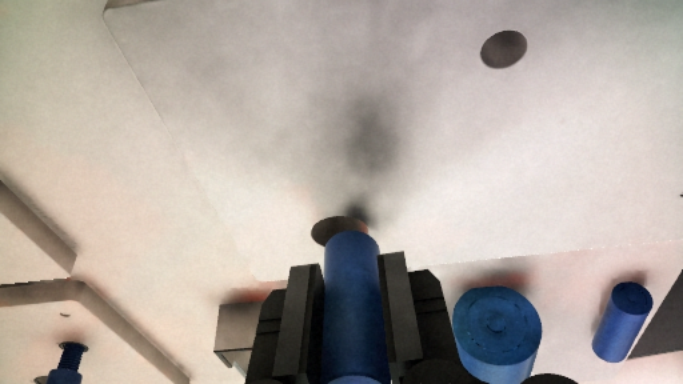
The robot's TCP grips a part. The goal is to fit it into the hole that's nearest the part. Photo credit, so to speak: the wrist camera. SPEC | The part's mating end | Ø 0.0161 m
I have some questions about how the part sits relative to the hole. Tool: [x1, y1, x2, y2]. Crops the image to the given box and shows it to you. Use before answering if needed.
[250, 124, 510, 384]
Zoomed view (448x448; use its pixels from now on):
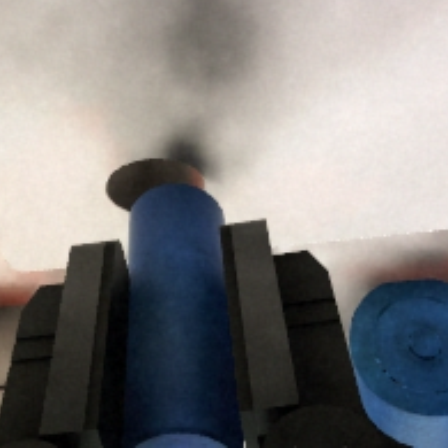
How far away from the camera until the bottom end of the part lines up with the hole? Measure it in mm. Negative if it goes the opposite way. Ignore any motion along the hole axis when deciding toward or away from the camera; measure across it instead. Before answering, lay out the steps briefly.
Leading end at (177, 219), hole at (155, 188)
Gap along the axis ≈ 6.0 mm
Pushed straight in, it lands at (175, 189)
Its miss has a component of 2.1 px farther from the camera
Scale that way ≈ 3.28 px/mm
Offset = 2.1 / 3.28 = 0.6 mm
Answer: -0.6
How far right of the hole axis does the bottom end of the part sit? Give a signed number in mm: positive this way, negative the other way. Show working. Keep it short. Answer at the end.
Leading end at (177, 219), hole at (155, 188)
Gap along the axis ≈ 6.0 mm
Pushed straight in, it lands at (175, 189)
Its miss has a component of 20.4 px right
Scale that way ≈ 5.86 px/mm
Offset = 20.4 / 5.86 = 3.5 mm
Answer: 3.5
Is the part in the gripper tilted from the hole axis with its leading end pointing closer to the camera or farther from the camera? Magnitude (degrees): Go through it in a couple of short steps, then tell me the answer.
If it were straight, the part would be seen about 58° from end-on
It's seen about 39° from end-on
Its back end leans 58 - 39 = 19° closer to the camera, so its leading end points farther from the camera
Answer: 19 degrees farther
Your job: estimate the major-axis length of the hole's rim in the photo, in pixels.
99
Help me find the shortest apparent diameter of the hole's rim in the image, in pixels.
55
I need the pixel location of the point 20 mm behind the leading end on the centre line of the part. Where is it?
(178, 304)
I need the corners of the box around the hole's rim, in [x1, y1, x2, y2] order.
[106, 159, 204, 214]
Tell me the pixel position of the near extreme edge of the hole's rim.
(154, 159)
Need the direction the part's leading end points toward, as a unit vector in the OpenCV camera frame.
[0.01, -0.54, 0.84]
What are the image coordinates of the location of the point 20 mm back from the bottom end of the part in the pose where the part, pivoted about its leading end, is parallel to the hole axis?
(180, 330)
